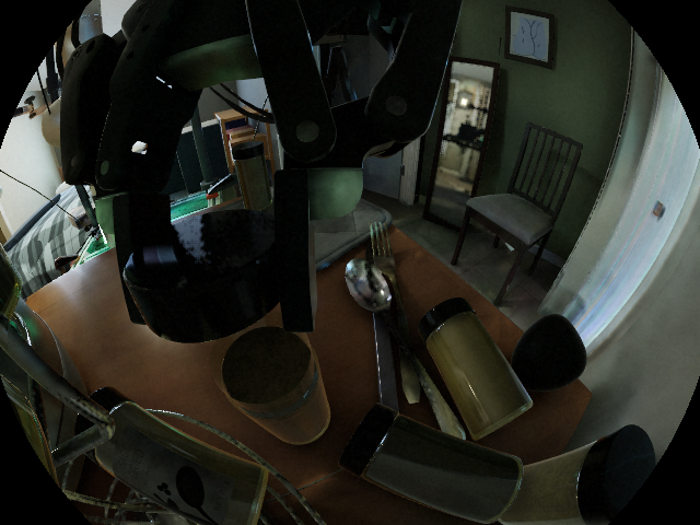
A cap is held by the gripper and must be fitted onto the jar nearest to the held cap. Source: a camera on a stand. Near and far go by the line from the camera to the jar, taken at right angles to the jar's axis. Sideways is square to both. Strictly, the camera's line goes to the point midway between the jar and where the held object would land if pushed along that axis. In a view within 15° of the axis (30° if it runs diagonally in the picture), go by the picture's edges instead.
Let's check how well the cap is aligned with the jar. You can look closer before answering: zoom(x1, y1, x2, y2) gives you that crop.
zoom(120, 200, 380, 460)
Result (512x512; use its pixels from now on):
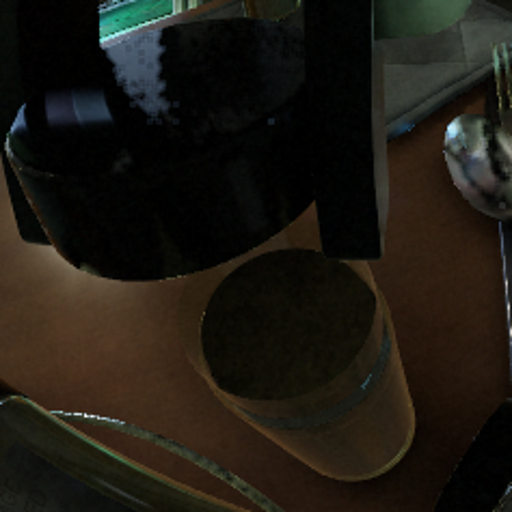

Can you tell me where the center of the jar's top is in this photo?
(284, 322)

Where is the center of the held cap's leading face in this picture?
(184, 164)

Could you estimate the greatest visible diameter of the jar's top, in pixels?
179 px

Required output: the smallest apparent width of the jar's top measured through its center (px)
158 px

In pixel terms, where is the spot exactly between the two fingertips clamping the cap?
(199, 236)

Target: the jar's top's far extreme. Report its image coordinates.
(246, 260)

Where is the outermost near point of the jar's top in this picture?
(334, 394)

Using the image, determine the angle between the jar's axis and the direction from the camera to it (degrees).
30.7°

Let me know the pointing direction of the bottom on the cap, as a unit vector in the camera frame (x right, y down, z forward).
[-0.01, 0.86, 0.52]

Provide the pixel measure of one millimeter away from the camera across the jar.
4.3

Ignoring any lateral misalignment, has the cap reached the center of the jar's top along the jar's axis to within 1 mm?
no

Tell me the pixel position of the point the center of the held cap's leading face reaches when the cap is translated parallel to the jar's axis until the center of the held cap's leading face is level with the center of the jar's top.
(270, 316)

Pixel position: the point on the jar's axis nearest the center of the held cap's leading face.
(202, 170)

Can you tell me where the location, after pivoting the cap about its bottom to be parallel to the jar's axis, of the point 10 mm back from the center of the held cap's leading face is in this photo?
(158, 109)

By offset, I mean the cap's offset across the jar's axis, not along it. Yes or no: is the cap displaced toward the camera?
No

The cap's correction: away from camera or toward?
Toward the camera.

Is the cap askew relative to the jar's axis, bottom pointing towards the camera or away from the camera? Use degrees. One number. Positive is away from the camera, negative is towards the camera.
-7.6

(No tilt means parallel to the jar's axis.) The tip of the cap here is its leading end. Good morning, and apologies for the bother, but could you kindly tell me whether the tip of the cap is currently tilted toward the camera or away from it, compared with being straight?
Toward

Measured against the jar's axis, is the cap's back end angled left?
no

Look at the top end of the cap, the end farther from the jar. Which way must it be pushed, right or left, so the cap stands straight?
Left
